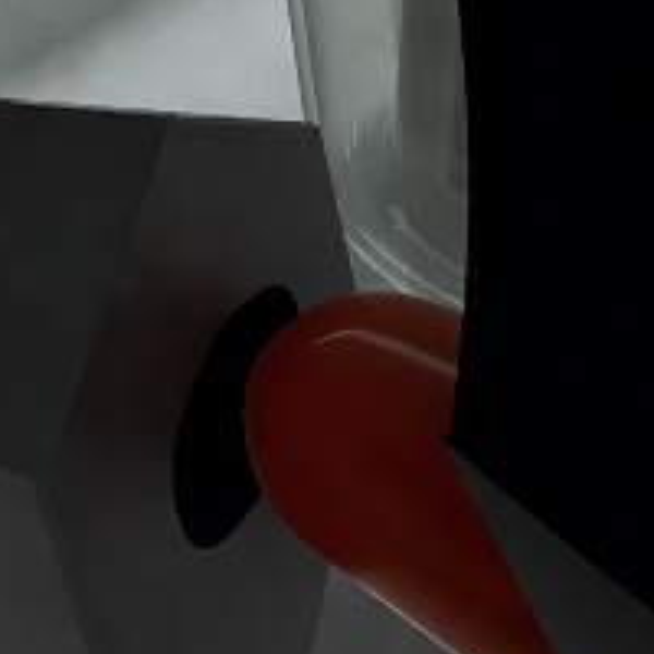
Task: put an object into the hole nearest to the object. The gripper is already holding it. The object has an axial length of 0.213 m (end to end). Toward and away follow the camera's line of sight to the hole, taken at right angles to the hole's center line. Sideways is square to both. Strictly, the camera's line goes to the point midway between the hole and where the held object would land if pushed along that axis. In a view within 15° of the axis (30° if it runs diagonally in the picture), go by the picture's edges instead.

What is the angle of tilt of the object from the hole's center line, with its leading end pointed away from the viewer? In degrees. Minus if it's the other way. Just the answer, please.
10

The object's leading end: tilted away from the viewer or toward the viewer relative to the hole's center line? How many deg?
Away, 10 degrees

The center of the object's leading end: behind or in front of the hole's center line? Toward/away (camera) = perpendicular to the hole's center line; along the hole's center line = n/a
Behind

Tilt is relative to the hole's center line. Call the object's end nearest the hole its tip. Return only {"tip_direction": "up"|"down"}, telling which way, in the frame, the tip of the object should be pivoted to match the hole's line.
{"tip_direction": "down"}
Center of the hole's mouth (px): (245, 407)
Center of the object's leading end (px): (280, 360)
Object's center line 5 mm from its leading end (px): (342, 396)
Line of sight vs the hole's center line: 63 degrees
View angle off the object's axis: 56 degrees
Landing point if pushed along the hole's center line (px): (264, 356)
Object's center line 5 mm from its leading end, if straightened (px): (353, 377)
